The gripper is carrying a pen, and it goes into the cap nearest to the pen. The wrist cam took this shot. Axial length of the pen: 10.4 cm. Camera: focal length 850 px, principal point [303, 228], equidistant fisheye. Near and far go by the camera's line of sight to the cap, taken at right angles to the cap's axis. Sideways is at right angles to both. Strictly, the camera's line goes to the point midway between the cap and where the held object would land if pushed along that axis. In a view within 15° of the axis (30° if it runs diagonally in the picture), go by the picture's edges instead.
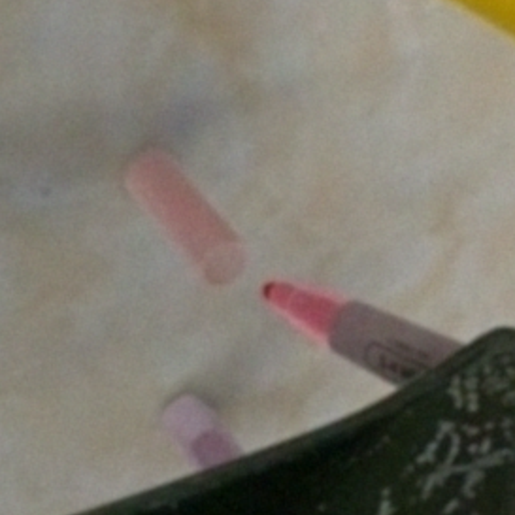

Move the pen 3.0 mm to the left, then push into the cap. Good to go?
No. Tilt the pen's back end 15 deg to the left and 11 deg further from the camera, pivoting on its leading end. Then make that move, and slide it straight in.
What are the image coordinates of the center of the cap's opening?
[225, 264]
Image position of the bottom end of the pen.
[263, 286]
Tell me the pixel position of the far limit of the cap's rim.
[236, 277]
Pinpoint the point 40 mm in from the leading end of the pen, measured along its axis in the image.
[402, 353]
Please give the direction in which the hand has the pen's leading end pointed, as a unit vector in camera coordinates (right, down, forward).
[-0.63, -0.24, 0.74]
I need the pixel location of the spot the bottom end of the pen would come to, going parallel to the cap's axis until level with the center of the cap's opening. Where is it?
[236, 255]
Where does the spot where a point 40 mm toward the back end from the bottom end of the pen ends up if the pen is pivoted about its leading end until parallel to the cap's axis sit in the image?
[377, 416]
